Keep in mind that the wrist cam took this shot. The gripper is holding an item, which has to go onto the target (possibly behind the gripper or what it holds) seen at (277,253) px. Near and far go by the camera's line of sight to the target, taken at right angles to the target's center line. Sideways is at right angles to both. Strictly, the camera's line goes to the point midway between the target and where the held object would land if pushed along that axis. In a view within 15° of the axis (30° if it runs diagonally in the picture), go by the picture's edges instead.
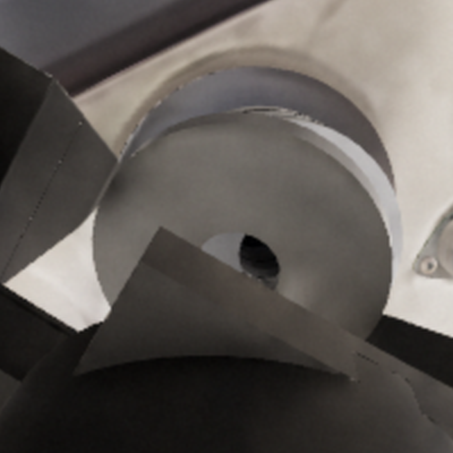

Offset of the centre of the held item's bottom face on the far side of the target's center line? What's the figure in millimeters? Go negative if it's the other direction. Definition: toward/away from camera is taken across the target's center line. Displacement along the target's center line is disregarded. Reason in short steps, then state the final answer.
Leading end at [242, 253], target at [277, 253]
Gap along the axis ≈ 15.8 mm
Pushed straight on, it lands at [235, 235]
Its miss has a component of 34.7 px towards the camera
Scale that way ≈ 3.4 px/mm
Offset = 34.7 / 3.4 = 10.2 mm
Final answer: -10.2

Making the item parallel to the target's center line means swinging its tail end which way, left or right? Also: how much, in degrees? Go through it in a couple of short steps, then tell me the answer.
Leading end at [242, 253]
10 mm back along its center line: [235, 274]
If it were straight, that would be at [248, 267]
The difference has a component of 14.5 px left
At about 4.25 px/mm, that's 14.5 / 4.25 = 3.4 mm
Its tail end leans asin(3.4 / 10) = 20° that way, so its leading end points right
Final answer: 20 degrees right

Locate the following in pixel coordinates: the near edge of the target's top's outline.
[220, 133]

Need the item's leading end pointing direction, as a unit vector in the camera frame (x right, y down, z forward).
[0.27, -0.33, 0.90]
